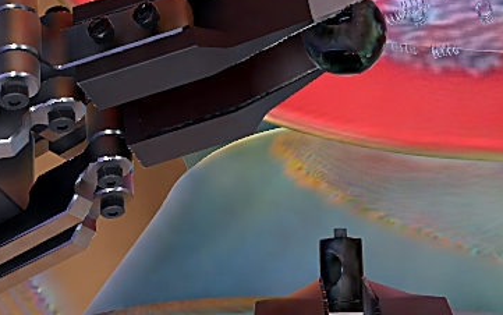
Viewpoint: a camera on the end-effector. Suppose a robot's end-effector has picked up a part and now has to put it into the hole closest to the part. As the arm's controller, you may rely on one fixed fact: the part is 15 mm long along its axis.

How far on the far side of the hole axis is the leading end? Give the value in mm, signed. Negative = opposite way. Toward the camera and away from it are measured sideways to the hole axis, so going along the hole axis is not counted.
2.1
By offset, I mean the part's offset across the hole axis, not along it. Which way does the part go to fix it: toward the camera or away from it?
Toward the camera, 2.1 mm.
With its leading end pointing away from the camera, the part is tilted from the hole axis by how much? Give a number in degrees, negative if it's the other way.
-14.4
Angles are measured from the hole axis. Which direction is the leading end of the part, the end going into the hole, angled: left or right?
left
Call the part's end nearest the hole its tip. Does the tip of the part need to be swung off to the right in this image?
Yes.
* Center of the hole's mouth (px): [341, 61]
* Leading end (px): [340, 228]
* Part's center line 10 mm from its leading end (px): [342, 284]
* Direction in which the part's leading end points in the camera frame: [-0.03, -0.90, 0.43]
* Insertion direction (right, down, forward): [0.12, -0.76, 0.63]
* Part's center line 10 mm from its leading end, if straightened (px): [334, 280]
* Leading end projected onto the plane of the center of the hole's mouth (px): [357, 68]
